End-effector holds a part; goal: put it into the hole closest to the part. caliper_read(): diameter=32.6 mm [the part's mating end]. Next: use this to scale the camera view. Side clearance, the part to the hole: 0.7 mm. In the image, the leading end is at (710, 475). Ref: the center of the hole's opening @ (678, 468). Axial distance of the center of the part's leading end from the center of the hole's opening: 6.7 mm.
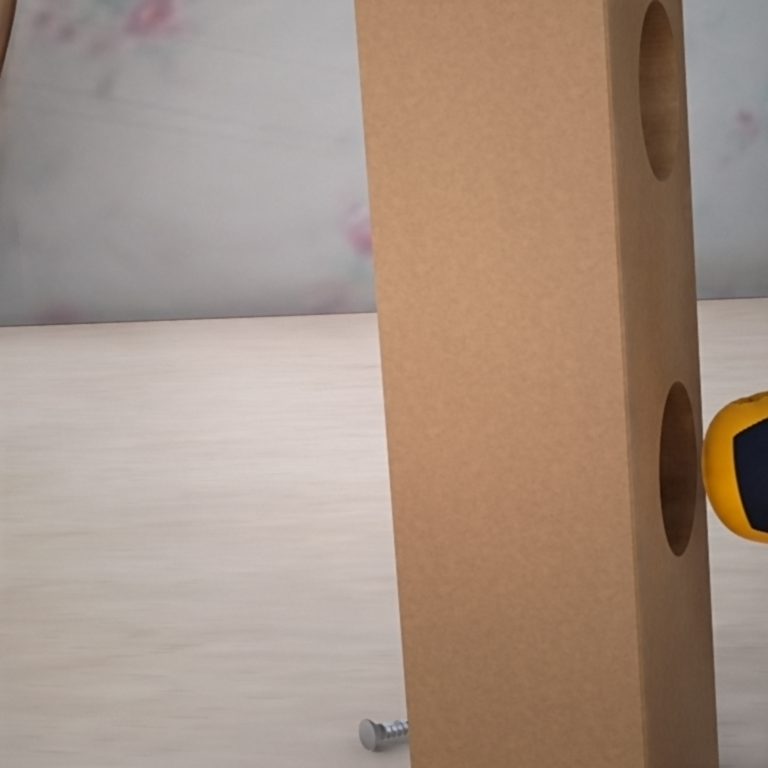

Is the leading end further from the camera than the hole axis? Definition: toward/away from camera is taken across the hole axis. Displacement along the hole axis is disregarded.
no
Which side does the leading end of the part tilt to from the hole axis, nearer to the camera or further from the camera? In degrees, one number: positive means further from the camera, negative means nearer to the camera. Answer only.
+9
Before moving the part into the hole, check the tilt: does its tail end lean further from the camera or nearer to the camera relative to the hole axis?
nearer
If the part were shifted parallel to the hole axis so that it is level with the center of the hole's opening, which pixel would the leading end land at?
(676, 475)
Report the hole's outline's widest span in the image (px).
176 px
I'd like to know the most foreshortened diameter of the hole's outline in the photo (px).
38 px
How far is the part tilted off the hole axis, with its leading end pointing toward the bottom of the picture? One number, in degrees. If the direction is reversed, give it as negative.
+7
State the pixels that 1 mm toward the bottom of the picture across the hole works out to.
5.2
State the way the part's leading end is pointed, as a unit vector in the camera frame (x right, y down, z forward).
[-0.87, 0.14, 0.48]
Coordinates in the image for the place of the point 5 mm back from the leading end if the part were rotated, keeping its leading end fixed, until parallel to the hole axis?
(736, 475)
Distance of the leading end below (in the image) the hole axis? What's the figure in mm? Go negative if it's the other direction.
+1.2
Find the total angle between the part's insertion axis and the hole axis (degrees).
11 degrees
